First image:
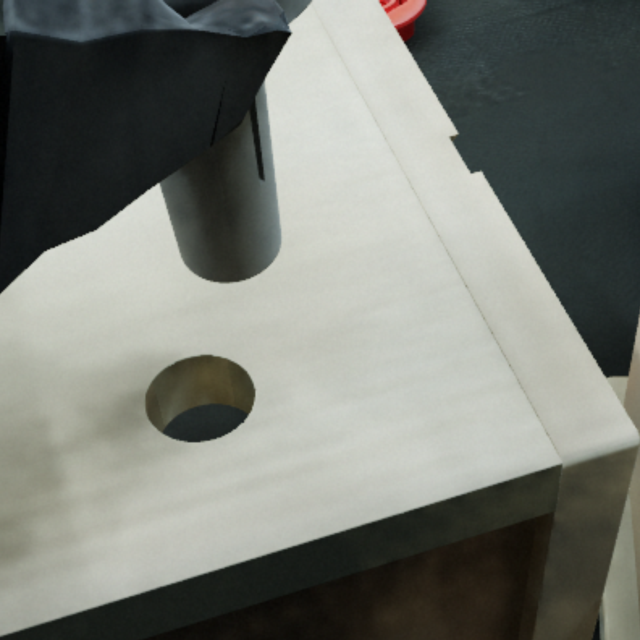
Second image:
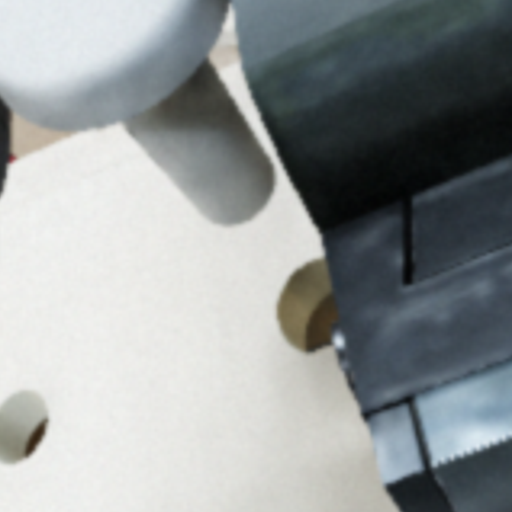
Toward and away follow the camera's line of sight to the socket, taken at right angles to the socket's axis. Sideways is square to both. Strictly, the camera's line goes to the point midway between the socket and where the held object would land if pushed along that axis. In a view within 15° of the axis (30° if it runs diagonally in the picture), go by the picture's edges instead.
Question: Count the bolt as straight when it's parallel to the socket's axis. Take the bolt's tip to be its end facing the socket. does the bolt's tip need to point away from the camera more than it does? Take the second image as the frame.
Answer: no
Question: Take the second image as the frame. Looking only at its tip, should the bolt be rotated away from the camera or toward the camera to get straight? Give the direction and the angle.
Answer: Toward the camera, 4°
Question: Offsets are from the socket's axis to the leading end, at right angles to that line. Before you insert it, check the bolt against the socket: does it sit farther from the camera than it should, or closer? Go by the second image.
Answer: Farther
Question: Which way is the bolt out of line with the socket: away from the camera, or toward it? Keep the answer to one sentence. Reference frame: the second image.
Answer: It is out of line away from the camera.
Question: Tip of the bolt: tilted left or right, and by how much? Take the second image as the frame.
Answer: Left by 3°
